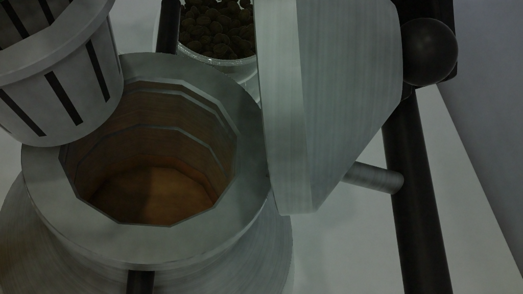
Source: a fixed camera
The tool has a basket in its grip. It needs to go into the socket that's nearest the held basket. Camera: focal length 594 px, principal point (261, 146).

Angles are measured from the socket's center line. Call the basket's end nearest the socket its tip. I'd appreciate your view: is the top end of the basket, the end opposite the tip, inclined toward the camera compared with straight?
No
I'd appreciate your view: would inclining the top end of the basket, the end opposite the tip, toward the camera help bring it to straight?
Yes
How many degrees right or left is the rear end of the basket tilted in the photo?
16° left.
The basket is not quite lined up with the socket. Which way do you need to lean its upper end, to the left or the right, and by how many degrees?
To the right, 16°
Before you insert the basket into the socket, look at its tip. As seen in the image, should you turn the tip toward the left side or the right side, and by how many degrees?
The left side, 16 degrees
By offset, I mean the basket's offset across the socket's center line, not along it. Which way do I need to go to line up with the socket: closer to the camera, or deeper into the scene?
Closer to the camera.
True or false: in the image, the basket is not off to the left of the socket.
False
